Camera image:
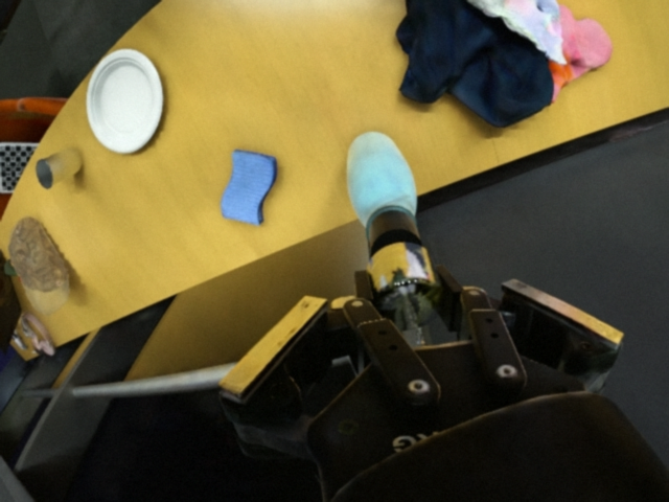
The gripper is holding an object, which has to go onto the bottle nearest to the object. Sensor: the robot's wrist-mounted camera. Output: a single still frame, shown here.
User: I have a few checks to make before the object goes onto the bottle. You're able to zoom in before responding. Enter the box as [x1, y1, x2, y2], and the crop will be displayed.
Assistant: [330, 190, 460, 320]
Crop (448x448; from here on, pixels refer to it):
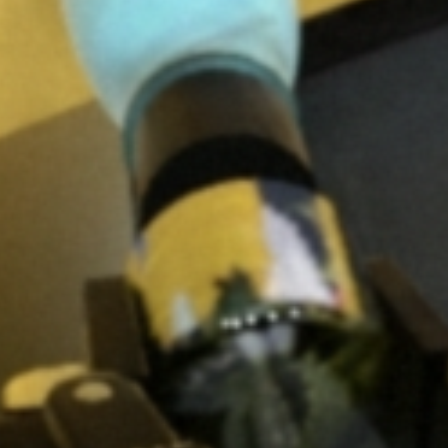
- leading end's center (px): [242, 274]
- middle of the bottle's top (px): [230, 215]
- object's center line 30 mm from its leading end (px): [270, 411]
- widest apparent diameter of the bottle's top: 183 px
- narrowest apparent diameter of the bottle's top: 154 px
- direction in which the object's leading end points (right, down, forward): [0.02, -0.61, 0.79]
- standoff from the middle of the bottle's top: 21 mm
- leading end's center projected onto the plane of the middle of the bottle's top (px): [227, 206]
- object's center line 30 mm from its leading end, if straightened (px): [267, 395]
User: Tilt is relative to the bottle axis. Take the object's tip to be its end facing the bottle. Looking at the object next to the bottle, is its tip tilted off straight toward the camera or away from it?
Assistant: Its tip is tilted off toward the camera.
